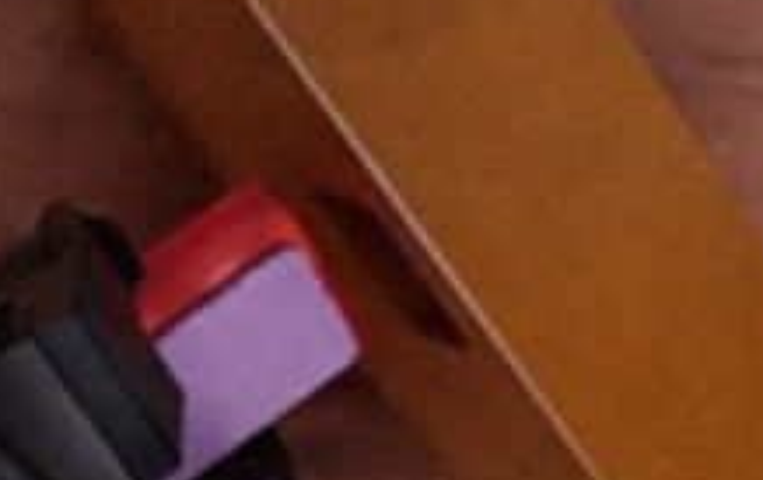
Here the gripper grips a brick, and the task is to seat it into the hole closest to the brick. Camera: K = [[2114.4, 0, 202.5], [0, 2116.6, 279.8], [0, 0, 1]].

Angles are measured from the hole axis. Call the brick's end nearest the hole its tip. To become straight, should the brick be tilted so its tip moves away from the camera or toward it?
It should be tilted so its tip moves away from the camera.
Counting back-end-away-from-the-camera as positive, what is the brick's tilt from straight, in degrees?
4 degrees
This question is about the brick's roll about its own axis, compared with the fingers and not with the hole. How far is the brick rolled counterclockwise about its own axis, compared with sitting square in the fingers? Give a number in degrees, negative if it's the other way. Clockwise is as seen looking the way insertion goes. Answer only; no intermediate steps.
-14
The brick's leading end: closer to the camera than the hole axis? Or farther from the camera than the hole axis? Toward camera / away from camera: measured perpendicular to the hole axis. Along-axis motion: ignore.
Farther
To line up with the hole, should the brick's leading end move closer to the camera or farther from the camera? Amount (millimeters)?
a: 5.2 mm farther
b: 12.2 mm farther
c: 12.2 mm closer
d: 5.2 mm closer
d
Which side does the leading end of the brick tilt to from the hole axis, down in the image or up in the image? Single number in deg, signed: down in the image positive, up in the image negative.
5
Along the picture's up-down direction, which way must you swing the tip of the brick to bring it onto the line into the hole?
Upward
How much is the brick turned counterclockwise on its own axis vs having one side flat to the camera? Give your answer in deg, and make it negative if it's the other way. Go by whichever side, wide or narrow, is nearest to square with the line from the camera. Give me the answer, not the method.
-33
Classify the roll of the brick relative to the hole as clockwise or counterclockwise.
Clockwise
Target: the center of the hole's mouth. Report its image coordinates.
(391, 269)
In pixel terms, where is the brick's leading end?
(315, 265)
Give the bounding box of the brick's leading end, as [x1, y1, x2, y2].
[252, 181, 371, 343]
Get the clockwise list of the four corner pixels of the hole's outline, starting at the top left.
(307, 186), (365, 201), (479, 356), (414, 332)
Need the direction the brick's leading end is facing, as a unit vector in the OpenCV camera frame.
[0.81, -0.58, 0.08]
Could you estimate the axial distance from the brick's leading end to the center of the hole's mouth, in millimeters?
3.6
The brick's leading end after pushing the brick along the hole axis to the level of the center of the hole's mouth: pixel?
(346, 239)
